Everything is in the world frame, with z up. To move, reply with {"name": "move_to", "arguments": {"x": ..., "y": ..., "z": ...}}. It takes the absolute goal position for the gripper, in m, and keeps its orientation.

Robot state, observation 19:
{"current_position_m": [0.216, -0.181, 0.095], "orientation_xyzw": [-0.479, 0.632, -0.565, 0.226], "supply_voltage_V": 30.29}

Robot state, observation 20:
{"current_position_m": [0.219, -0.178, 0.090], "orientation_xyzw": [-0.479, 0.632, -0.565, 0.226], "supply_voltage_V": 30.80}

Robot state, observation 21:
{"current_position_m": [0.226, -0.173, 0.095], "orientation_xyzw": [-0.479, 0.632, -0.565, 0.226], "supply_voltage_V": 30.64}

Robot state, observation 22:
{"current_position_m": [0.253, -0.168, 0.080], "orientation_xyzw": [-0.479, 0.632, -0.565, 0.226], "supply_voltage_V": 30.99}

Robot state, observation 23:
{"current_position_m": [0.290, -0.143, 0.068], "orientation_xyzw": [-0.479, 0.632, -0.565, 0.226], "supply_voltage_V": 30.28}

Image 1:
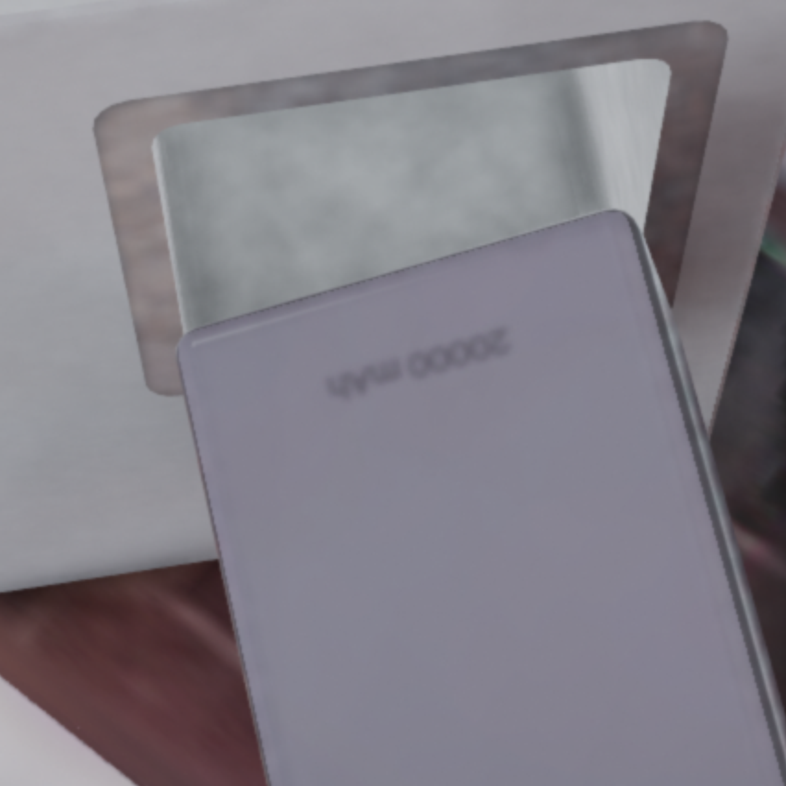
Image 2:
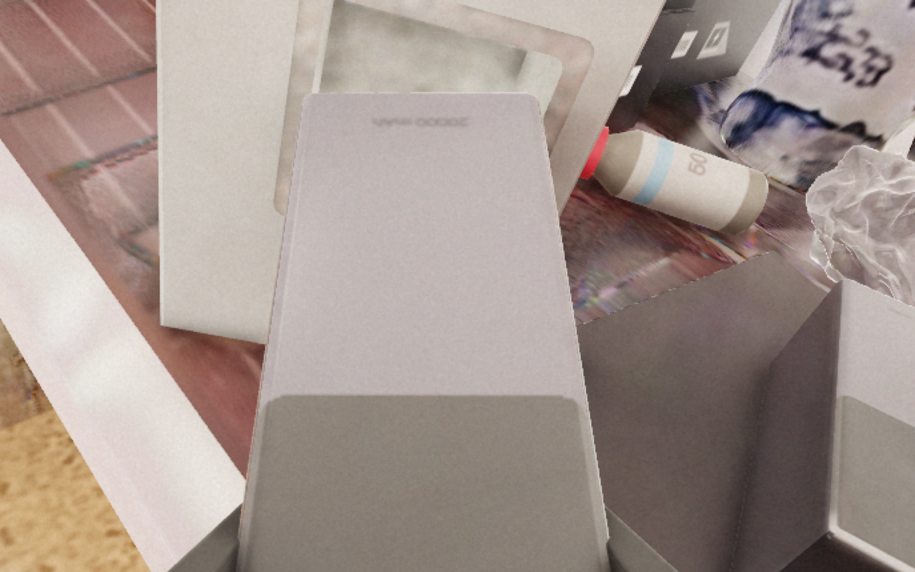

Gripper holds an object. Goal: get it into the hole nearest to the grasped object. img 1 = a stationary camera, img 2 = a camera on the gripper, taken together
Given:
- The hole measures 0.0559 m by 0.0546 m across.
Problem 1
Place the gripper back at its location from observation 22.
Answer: {"name": "move_to", "arguments": {"x": 0.253, "y": -0.168, "z": 0.080}}
